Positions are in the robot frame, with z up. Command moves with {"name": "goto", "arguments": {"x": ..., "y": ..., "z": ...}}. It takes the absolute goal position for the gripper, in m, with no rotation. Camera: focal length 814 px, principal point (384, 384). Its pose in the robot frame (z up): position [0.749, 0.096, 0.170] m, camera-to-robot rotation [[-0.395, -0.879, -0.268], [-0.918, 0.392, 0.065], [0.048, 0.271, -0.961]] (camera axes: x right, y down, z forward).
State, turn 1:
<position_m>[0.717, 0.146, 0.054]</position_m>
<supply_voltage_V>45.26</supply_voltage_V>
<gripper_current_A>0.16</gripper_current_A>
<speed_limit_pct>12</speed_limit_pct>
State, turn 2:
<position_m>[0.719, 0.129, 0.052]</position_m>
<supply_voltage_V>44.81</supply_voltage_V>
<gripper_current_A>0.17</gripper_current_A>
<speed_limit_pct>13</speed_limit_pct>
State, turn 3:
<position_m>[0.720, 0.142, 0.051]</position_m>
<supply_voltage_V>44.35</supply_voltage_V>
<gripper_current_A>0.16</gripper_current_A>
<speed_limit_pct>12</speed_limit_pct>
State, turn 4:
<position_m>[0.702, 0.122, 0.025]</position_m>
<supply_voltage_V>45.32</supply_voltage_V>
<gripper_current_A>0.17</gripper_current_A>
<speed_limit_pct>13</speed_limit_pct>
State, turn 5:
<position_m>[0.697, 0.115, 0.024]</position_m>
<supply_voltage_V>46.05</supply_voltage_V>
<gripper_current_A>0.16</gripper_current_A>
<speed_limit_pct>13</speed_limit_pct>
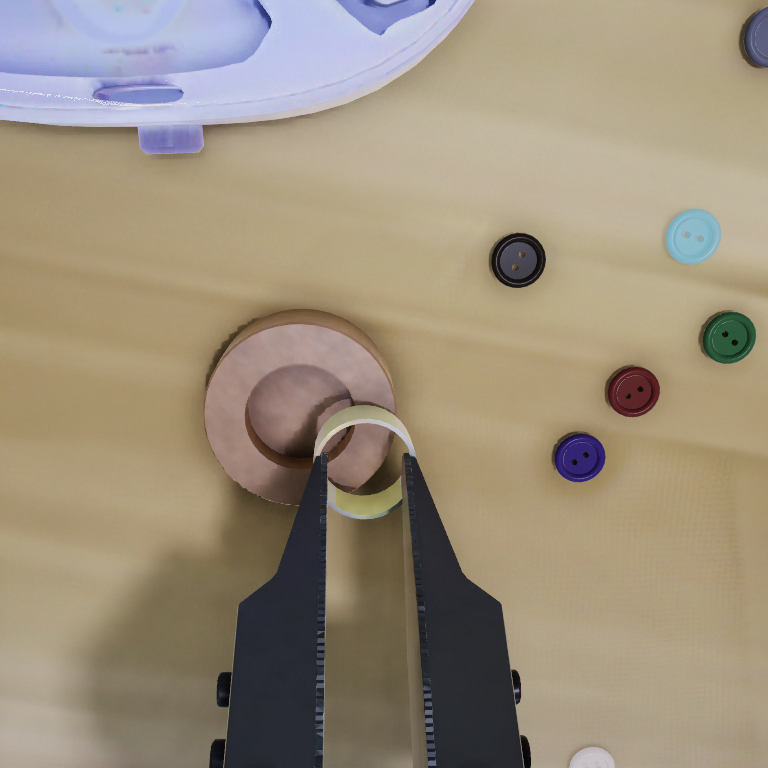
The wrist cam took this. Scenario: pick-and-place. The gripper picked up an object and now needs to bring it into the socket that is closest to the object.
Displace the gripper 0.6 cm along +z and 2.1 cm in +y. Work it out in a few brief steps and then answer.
Now at [0.697, 0.115, 0.024]
Move by [0.000, 0.021, 0.006]
x: 0.697 + 0.000 = 0.697
y: 0.115 + 0.021 = 0.136
z: 0.024 + 0.006 = 0.030
So: {"name": "goto", "arguments": {"x": 0.697, "y": 0.136, "z": 0.030}}
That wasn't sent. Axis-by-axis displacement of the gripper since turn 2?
[-0.022, -0.014, -0.028]
